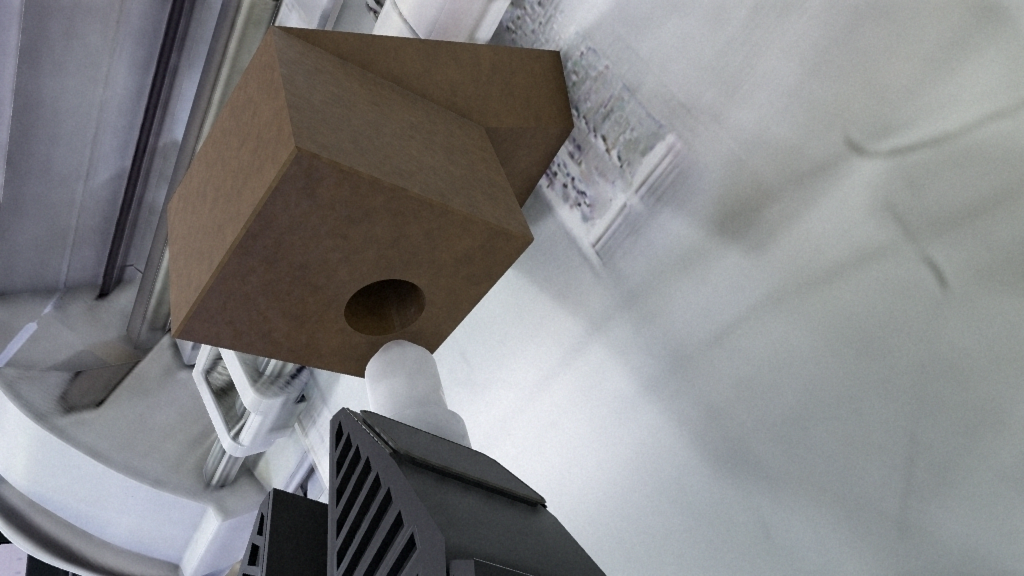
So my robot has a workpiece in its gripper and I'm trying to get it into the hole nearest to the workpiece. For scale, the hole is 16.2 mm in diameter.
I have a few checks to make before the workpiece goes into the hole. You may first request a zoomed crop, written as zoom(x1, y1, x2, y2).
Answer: zoom(280, 260, 510, 490)
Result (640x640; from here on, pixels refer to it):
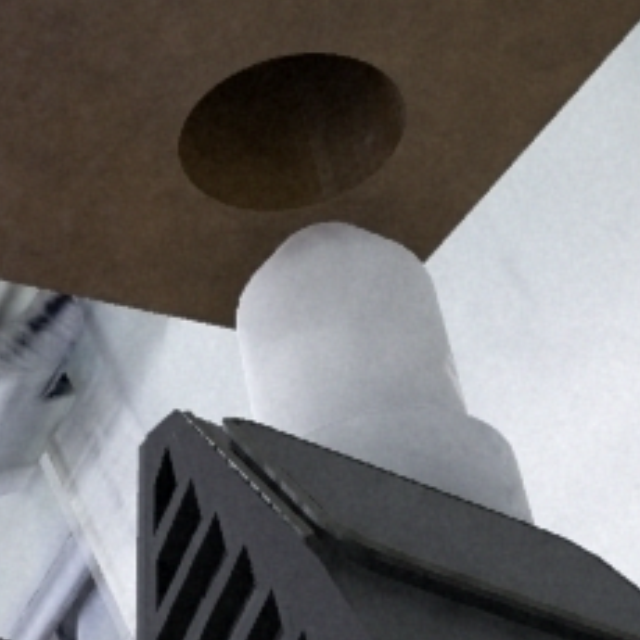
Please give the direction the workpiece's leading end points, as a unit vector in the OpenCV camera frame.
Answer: [-0.26, -0.70, 0.66]
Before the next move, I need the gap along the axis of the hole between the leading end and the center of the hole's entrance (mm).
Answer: 5.5 mm
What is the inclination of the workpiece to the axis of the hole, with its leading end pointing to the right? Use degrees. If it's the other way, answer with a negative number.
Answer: 1
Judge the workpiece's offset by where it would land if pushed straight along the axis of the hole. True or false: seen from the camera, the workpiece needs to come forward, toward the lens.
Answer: True
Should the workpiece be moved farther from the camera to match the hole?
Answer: No
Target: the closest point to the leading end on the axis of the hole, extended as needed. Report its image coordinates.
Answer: (308, 191)
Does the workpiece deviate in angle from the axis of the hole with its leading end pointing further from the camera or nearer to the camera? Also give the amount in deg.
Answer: further, 1 deg
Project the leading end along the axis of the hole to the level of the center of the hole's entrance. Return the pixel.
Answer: (308, 192)
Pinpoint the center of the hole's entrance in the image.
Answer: (293, 134)
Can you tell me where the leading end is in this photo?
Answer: (322, 249)
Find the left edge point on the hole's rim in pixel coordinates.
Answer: (180, 163)
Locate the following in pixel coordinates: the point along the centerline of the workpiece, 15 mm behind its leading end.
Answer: (360, 416)
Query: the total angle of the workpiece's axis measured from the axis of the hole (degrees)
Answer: 2 deg
